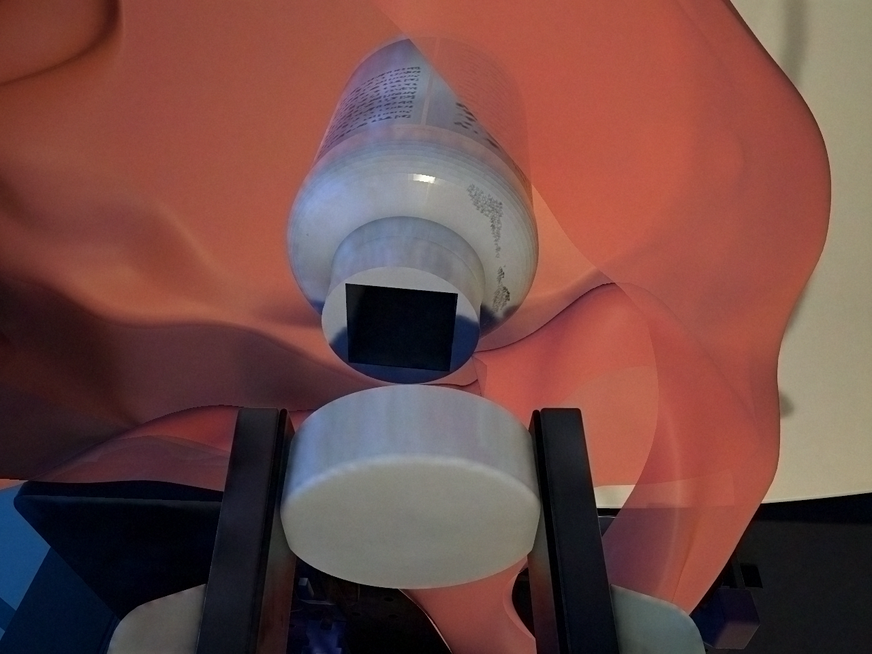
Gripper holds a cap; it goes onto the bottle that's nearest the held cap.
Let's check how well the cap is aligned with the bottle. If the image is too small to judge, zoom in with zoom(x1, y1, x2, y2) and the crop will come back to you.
zoom(240, 180, 630, 570)
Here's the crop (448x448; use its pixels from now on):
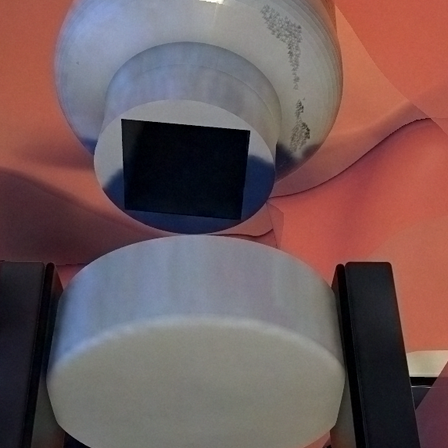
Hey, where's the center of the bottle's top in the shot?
(183, 172)
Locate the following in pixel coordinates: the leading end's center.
(198, 325)
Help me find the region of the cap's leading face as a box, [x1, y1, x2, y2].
[57, 235, 339, 395]
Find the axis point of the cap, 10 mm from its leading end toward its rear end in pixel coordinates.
(198, 390)
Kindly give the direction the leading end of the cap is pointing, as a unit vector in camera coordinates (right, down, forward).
[-0.01, -0.71, 0.71]
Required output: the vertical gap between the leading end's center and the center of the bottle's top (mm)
31 mm
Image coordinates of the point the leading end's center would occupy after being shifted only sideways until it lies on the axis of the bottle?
(159, 322)
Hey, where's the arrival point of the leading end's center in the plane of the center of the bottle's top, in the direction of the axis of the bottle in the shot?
(216, 174)
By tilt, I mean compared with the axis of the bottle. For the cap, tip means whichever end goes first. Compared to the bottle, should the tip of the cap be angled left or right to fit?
Right.
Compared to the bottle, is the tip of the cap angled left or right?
Left.
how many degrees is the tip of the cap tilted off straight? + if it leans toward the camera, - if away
+2°
